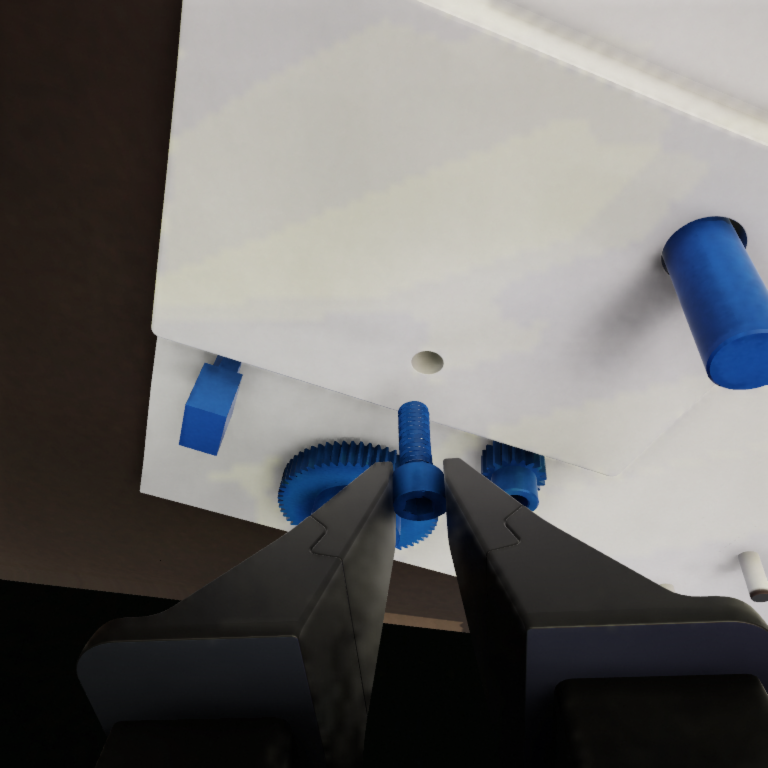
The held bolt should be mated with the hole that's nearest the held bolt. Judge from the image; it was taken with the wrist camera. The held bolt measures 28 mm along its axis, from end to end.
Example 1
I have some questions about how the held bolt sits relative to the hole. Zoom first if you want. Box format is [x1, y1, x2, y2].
[250, 280, 520, 550]
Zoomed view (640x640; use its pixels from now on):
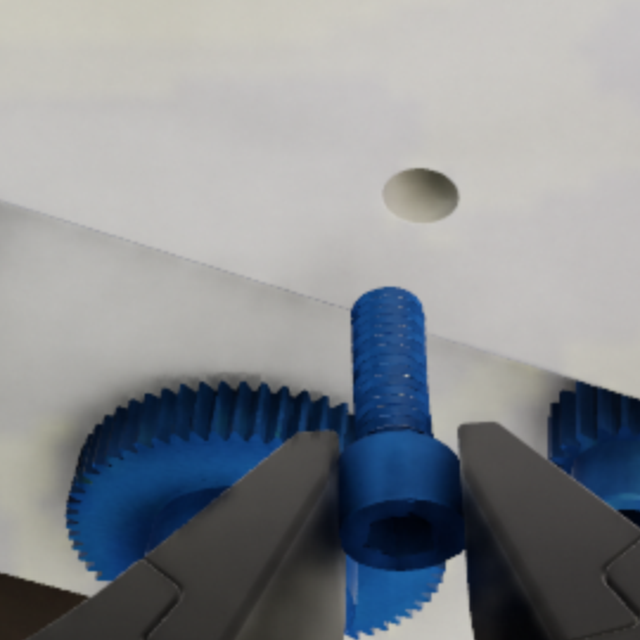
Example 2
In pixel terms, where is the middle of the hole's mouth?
[420, 197]
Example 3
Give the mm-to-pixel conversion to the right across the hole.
8.5
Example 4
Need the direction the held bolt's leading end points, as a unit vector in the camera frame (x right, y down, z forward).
[-0.02, -0.72, 0.69]
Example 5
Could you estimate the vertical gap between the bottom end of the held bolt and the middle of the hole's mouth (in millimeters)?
21.6 mm
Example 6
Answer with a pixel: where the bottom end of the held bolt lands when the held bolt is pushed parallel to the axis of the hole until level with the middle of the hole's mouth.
[400, 172]
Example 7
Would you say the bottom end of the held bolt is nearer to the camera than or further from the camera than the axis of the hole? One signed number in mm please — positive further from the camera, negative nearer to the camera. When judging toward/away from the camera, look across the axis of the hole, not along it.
-3.7
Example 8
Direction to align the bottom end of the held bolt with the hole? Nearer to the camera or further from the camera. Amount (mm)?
Further, 3.7 mm
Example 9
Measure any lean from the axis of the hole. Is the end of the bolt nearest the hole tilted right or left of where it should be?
left
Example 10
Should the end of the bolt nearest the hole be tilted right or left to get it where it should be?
right
